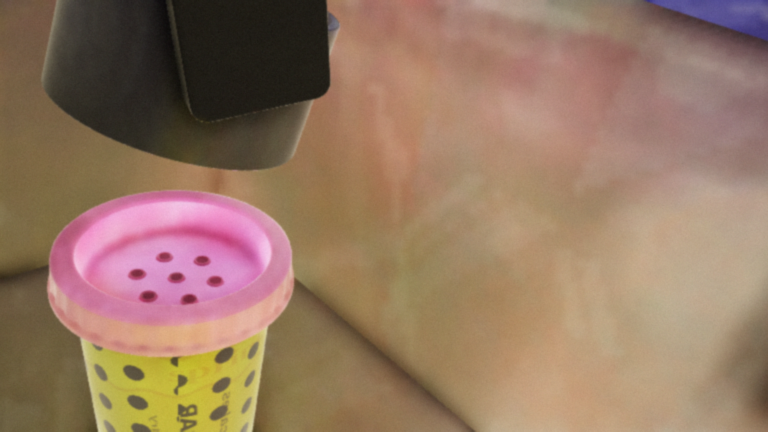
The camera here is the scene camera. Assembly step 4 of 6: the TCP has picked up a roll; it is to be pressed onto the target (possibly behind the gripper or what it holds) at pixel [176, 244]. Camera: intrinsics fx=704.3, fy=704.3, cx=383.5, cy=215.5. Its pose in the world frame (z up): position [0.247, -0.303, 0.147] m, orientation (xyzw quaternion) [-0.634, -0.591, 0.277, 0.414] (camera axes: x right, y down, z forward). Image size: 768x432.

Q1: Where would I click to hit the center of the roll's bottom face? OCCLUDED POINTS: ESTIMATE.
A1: (176, 112)

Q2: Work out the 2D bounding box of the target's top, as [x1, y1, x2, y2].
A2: [49, 188, 290, 318]

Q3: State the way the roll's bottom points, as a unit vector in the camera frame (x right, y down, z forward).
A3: [-0.37, 0.85, 0.37]

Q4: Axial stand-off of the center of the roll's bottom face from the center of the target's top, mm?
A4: 33.0 mm

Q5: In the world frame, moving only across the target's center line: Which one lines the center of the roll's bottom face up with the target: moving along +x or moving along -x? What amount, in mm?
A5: 5.3 mm -x

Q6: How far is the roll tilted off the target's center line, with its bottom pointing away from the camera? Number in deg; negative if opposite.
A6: -3

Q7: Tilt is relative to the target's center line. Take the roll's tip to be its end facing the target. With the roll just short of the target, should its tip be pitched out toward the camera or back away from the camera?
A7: Back away from the camera

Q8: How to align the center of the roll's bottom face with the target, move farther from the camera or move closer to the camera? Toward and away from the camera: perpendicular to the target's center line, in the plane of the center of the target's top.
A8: farther

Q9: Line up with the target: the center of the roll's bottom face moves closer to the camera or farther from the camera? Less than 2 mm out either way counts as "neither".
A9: farther

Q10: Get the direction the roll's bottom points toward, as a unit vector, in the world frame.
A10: [0.08, -0.25, -0.96]

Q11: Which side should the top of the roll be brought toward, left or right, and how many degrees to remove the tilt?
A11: Left, 15°

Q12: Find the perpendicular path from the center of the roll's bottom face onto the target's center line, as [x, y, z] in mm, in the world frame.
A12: [-5.3, -0.9, 0.0]

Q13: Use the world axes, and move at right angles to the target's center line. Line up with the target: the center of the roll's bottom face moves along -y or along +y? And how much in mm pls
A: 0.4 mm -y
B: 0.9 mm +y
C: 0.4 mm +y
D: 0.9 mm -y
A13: D
